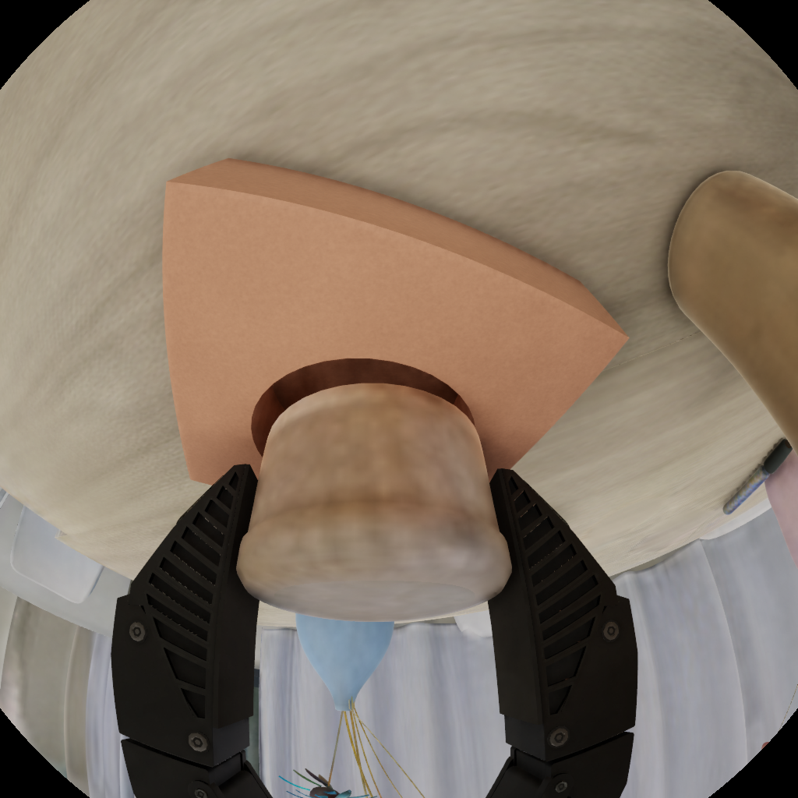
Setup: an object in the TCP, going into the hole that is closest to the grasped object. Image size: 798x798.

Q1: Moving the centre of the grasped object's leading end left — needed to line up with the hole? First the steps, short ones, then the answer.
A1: Leading end at (373, 460), hole at (362, 447)
Gap along the axis ≈ 2.1 mm
Pushed straight in, it lands at (373, 455)
Its miss has a component of 11.4 px right
Scale that way ≈ 3.32 px/mm
Offset = 11.4 / 3.32 = 3.4 mm
=> Yes

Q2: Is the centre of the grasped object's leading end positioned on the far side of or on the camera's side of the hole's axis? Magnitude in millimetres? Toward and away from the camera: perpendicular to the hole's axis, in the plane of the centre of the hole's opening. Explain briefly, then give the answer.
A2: Leading end at (373, 460), hole at (362, 447)
Gap along the axis ≈ 2.1 mm
Pushed straight in, it lands at (373, 455)
Its miss has a component of 7.3 px away from the camera
Scale that way ≈ 1.96 px/mm
Offset = 7.3 / 1.96 = 3.7 mm
=> 3.7 mm to the far side

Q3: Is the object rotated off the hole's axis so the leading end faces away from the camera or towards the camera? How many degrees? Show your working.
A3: If it were straight, the object would be seen about 55° from end-on
It's seen about 54° from end-on
Its back end leans 55 - 54 = 1° towards the camera, so its leading end points away from the camera
=> 1° away

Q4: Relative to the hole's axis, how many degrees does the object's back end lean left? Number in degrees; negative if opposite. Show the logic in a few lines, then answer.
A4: Leading end at (373, 460)
30 mm back along its center line: (374, 554)
If it were straight, that would be at (373, 555)
The difference has a component of 0.8 px right
At about 3.93 px/mm, that's 0.8 / 3.93 = 0.2 mm
Its back end leans asin(0.2 / 30) = 0° that way
=> 0

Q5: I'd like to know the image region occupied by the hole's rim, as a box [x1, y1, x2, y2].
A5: [251, 359, 475, 500]

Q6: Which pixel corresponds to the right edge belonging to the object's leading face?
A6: (476, 461)

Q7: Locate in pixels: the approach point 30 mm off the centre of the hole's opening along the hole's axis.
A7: (359, 542)

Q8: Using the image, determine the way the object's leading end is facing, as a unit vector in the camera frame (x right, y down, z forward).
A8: [-0.04, -0.70, 0.72]
